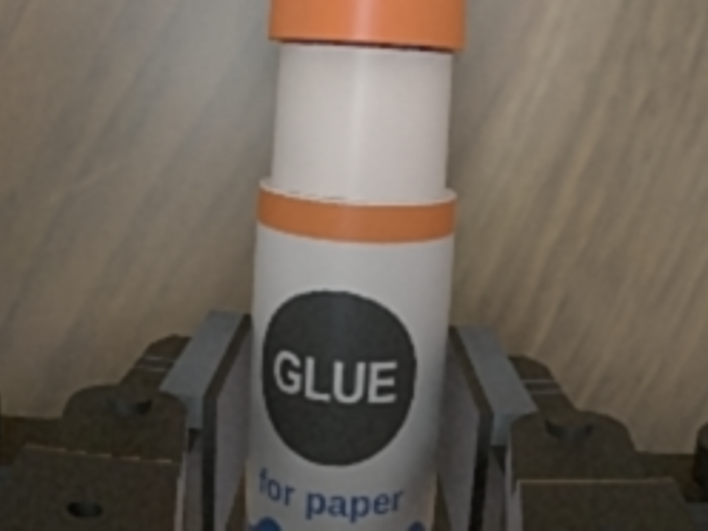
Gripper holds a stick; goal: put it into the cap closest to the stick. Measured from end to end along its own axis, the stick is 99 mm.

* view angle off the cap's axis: 88 deg
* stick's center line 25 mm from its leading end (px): (356, 221)
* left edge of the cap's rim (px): (276, 40)
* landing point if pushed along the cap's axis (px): (366, 46)
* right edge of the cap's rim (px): (455, 50)
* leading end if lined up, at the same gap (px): (365, 49)
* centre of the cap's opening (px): (366, 46)
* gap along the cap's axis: 0.6 mm

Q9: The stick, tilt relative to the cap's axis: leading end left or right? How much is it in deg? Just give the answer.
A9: 0 deg
